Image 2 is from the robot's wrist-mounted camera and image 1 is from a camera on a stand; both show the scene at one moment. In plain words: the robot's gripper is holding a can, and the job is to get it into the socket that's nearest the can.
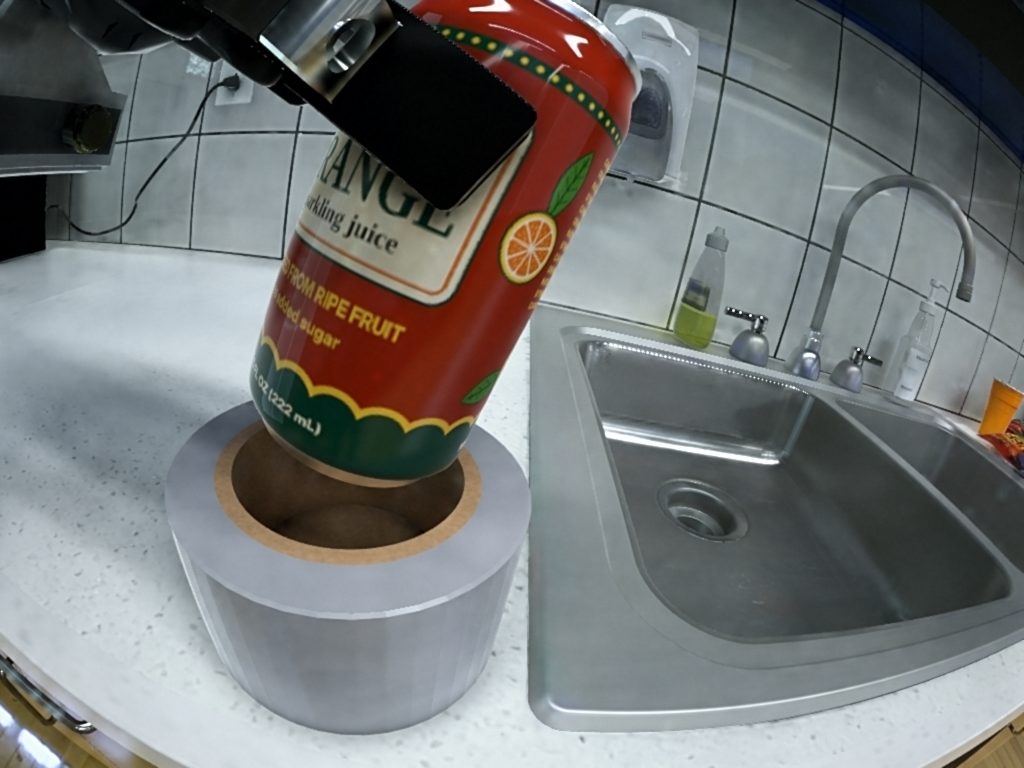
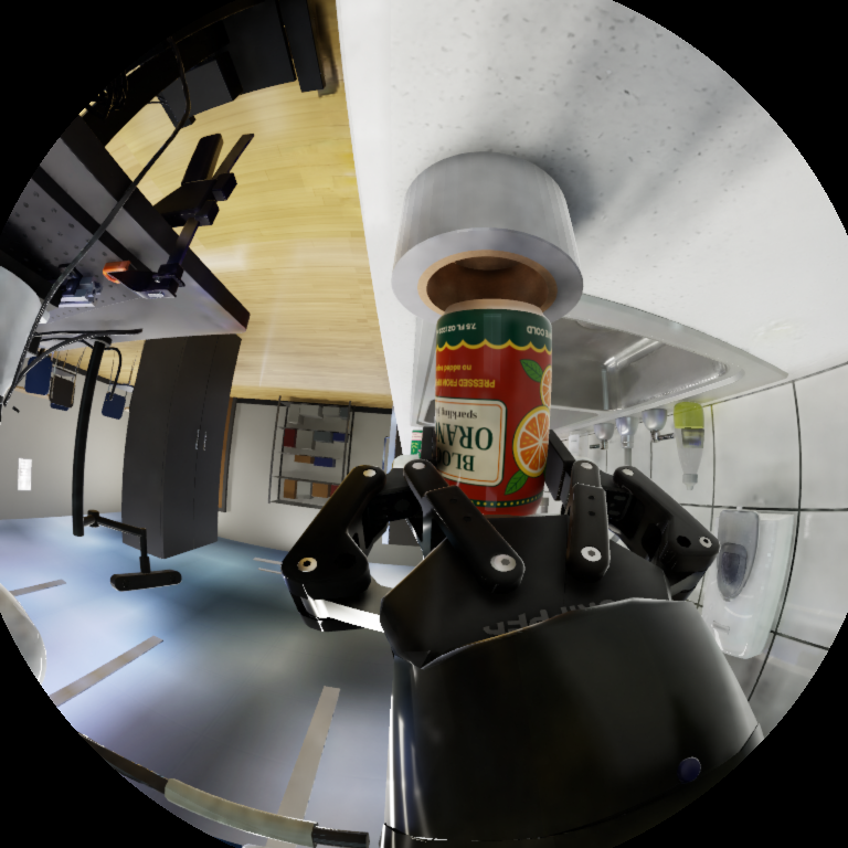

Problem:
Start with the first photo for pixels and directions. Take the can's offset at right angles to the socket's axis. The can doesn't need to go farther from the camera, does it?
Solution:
No, it doesn't.
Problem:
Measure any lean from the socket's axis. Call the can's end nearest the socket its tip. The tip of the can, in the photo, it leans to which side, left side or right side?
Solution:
left
